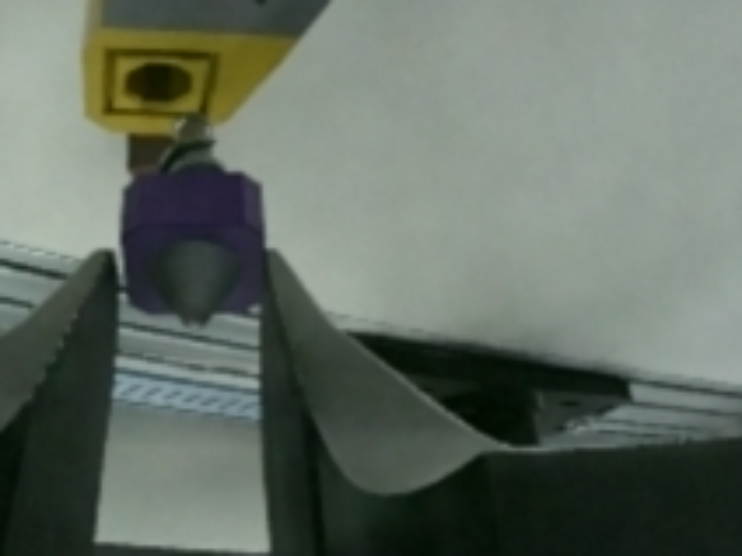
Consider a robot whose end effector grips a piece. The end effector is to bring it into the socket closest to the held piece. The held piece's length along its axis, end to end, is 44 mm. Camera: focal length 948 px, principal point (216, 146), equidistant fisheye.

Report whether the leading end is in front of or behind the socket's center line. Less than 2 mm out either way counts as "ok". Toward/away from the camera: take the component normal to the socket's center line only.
ok
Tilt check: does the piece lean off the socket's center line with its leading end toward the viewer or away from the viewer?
away
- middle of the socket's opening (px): (159, 86)
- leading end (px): (191, 120)
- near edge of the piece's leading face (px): (191, 107)
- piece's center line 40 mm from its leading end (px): (194, 304)
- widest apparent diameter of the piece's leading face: 36 px
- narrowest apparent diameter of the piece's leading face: 27 px
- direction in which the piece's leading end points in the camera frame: [-0.03, -0.68, 0.73]
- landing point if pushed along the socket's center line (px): (191, 83)
